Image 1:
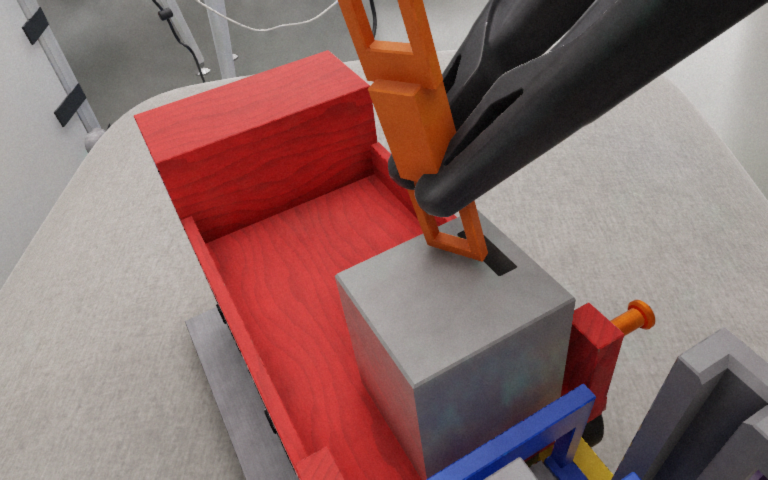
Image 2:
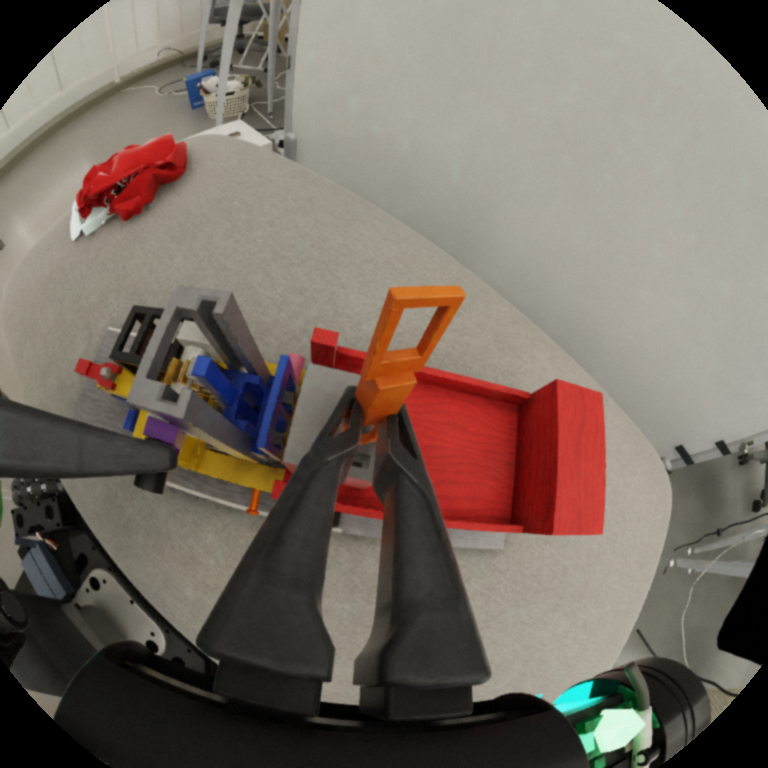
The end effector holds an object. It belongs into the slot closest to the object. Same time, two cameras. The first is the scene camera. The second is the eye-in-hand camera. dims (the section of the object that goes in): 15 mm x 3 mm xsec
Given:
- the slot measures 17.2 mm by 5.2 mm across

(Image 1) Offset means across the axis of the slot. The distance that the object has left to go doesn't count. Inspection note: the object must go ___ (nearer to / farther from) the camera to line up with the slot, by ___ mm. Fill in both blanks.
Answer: Farther from, 1.2 mm

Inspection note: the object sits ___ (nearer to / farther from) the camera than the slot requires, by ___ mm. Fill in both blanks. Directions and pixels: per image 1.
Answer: Nearer to, 1.2 mm

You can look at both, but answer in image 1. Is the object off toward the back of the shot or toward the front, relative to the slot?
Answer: Toward the front

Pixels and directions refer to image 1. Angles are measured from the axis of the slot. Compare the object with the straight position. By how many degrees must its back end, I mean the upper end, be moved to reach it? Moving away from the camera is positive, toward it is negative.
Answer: +5°

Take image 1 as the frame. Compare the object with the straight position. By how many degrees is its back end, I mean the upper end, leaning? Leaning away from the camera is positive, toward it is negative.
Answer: -5°

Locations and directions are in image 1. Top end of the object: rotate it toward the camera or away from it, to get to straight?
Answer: Away

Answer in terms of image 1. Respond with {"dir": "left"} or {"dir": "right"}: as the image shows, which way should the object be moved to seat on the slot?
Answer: {"dir": "right"}

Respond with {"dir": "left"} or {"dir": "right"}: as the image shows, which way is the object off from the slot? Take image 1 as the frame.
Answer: {"dir": "left"}

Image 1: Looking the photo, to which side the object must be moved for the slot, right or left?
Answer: Right

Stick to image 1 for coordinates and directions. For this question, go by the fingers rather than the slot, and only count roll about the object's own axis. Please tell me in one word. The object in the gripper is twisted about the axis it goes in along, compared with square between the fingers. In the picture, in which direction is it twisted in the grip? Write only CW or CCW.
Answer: CCW

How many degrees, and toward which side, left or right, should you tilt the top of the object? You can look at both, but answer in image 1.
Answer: 10 degrees, right

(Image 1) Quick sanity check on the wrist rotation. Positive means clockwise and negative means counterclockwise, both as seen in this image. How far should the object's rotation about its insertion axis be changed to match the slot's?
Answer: 27°

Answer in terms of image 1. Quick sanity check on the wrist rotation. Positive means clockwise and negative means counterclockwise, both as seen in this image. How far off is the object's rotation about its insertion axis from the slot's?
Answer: -27°
